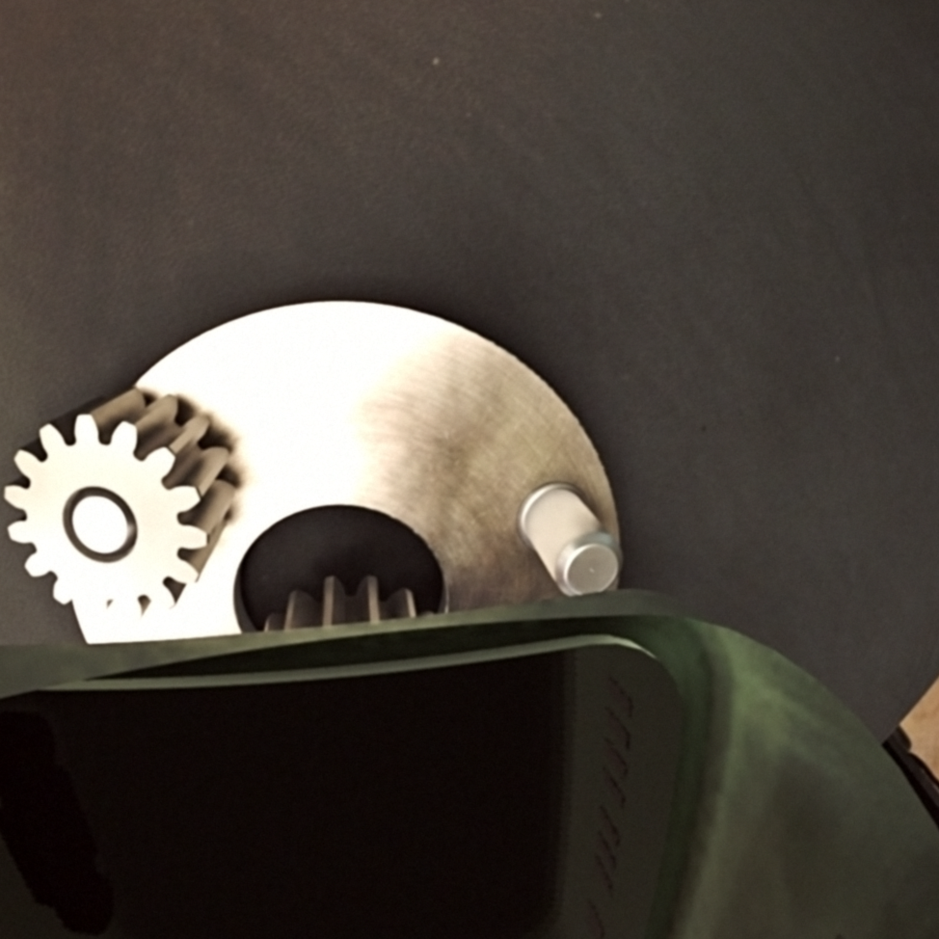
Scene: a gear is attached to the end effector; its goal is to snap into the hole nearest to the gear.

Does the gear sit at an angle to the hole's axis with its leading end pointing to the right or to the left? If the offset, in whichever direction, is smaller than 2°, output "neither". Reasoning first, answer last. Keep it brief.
Leading end at (351, 654)
10 mm back along its center line: (351, 681)
If it were straight, that would be at (350, 681)
The difference has a component of 0.8 px to the right
At about 4.62 px/mm, that's 0.8 / 4.62 = 0.2 mm
Its back end leans asin(0.2 / 10) = 1° that way, so its leading end points to the left
So: neither
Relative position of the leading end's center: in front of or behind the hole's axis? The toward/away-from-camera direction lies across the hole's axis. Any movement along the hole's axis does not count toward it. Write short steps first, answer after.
Leading end at (351, 654), hole at (339, 605)
Gap along the axis ≈ 7.8 mm
Pushed straight in, it lands at (352, 635)
Its miss has a component of 29.8 px away from the viewer
Scale that way ≈ 3.52 px/mm
Offset = 29.8 / 3.52 = 8.5 mm
So: behind
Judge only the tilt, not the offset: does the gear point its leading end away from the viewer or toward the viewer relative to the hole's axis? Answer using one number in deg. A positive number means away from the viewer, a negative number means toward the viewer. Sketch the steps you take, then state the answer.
Leading end at (351, 654)
10 mm back along its center line: (351, 681)
If it were straight, that would be at (350, 681)
The difference has a component of 0.1 px toward the viewer
At about 3.58 px/mm, that's 0.1 / 3.58 = 0.0 mm
Its back end leans asin(0.0 / 10) = 0° that way
So: 0
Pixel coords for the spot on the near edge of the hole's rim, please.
(343, 504)
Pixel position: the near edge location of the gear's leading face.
(355, 573)
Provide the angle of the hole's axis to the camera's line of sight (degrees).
31
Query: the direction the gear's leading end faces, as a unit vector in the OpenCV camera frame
[0.03, -0.37, 0.93]
